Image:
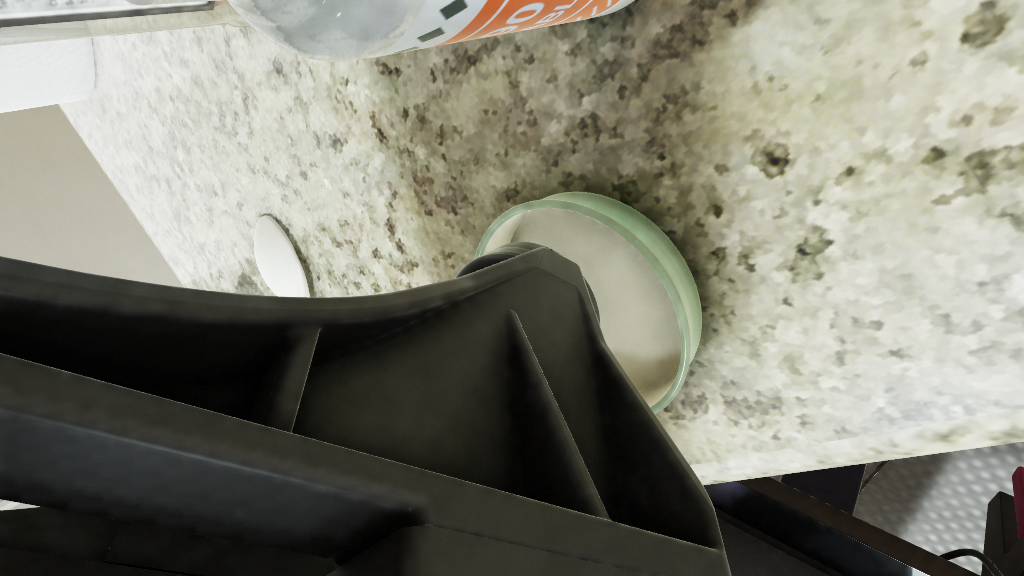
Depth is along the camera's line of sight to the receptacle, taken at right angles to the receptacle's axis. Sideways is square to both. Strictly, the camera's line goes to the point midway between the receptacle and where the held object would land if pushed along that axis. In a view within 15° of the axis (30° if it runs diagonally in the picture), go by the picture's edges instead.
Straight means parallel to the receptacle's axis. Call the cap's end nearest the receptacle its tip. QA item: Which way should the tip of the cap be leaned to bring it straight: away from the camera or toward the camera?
The tip should be leaned 9° toward the camera.
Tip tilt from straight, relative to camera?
9° away from the camera.
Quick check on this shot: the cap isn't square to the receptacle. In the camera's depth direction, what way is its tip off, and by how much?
Away from the camera, 9°
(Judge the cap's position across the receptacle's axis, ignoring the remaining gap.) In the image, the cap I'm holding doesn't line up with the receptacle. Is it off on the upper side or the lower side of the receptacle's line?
upper
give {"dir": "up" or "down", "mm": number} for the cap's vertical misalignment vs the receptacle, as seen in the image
{"dir": "up", "mm": 8}
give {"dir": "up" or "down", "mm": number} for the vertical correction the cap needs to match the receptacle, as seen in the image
{"dir": "down", "mm": 8}
